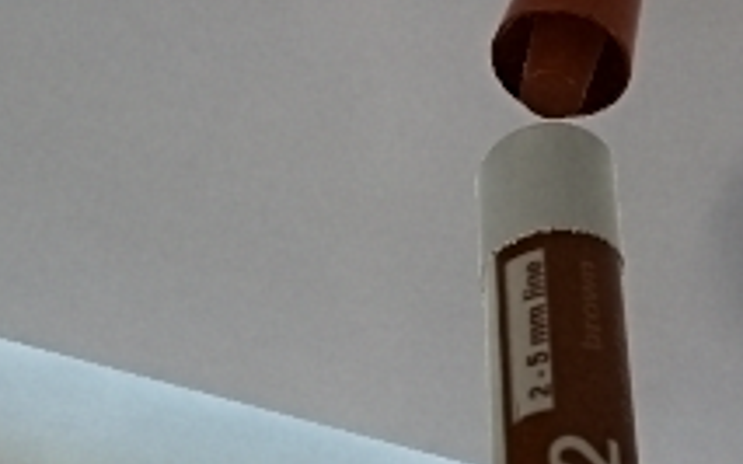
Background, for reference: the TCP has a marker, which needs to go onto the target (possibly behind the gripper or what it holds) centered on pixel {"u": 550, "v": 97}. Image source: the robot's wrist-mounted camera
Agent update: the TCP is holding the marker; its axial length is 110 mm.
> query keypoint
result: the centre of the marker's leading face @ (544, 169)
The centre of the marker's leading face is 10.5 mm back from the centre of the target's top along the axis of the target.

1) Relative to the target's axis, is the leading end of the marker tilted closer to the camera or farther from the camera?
Farther
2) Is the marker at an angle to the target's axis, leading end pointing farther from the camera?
Yes
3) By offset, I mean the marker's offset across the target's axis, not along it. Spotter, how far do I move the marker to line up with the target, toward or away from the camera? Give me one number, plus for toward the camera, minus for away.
+1.0 mm
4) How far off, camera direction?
1.0 mm too far from the camera.
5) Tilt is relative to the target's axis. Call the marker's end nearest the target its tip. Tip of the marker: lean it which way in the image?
Right
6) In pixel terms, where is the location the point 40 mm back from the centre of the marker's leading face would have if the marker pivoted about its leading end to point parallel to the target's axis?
(467, 433)
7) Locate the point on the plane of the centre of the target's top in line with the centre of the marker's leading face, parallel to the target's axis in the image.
(562, 106)
